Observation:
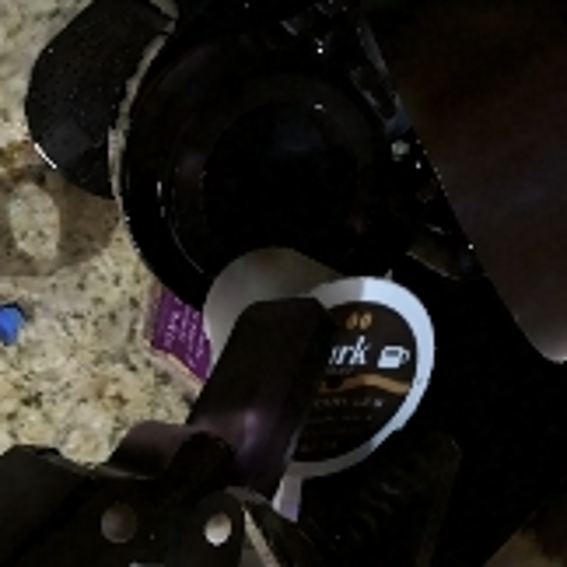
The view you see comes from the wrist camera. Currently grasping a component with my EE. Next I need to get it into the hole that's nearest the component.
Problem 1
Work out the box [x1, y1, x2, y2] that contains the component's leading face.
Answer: [203, 246, 323, 364]
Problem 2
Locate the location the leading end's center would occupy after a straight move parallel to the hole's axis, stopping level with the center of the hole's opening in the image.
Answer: (260, 302)
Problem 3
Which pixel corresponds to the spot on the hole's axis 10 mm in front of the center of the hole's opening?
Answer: (300, 195)
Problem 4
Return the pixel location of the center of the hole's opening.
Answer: (284, 187)
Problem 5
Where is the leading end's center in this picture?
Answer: (265, 307)
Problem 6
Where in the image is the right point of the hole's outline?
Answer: (358, 180)
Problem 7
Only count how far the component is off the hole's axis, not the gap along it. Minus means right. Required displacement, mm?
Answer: -6.6 mm
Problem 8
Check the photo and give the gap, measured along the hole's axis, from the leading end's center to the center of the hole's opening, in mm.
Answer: 3.7
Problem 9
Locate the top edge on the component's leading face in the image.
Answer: (267, 246)
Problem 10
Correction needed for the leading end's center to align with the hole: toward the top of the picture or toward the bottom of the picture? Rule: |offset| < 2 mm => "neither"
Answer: Up
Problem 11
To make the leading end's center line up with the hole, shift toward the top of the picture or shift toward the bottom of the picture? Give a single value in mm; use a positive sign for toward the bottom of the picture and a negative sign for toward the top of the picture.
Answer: -33.0
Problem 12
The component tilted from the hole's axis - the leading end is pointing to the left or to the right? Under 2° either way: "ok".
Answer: ok
